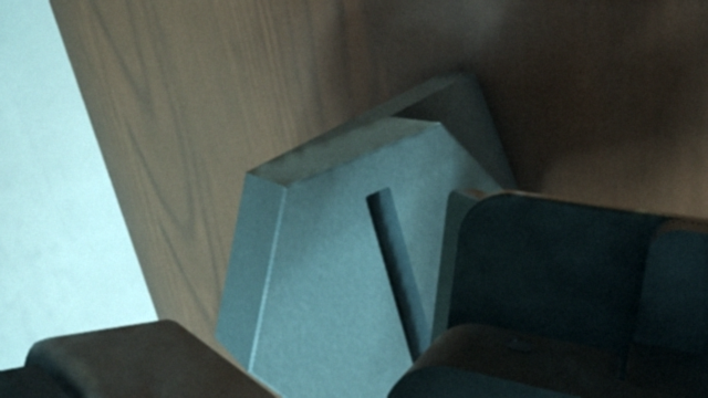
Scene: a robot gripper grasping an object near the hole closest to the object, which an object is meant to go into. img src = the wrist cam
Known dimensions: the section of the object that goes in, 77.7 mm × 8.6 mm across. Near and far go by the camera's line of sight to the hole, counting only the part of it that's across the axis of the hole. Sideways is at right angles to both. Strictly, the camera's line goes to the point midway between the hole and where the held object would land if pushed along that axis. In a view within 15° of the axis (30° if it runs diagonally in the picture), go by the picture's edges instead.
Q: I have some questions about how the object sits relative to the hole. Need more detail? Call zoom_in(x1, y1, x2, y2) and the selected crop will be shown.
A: zoom_in(240, 8, 630, 398)
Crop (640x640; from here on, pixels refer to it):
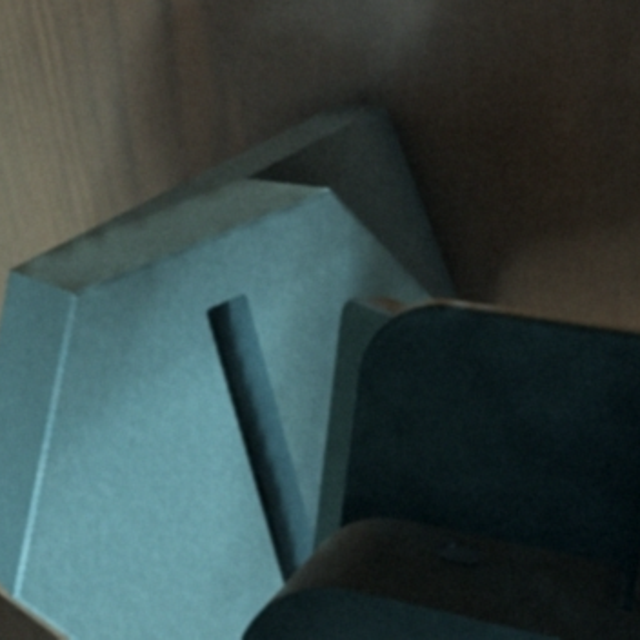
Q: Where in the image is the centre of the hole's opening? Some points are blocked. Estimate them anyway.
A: (273, 470)
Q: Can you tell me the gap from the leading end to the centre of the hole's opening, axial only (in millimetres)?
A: 26.1
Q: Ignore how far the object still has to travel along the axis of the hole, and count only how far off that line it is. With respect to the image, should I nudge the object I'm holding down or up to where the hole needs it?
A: down
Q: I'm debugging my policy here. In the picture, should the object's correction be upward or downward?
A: Downward
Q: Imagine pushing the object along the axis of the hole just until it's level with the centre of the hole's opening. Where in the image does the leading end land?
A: (270, 454)
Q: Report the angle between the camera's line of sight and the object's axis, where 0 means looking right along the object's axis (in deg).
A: 33
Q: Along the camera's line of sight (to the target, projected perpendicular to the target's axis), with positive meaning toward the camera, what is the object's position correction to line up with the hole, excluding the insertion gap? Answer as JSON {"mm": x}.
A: {"mm": -2.5}
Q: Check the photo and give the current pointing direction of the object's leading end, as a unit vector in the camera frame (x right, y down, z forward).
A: [-0.34, -0.20, 0.92]
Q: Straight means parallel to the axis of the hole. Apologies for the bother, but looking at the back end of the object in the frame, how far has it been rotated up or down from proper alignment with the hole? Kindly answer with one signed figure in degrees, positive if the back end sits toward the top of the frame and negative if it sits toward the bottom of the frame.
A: -6°
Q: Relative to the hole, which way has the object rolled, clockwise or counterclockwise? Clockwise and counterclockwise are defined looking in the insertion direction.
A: clockwise
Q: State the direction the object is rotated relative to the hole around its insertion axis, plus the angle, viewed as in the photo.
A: clockwise, 22°
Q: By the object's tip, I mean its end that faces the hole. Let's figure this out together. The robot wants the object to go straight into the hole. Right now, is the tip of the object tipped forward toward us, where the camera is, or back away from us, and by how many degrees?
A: Back away from us, 4 degrees.
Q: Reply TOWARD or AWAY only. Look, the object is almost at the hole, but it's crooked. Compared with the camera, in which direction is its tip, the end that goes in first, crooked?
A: AWAY
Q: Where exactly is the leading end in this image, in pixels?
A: (338, 486)
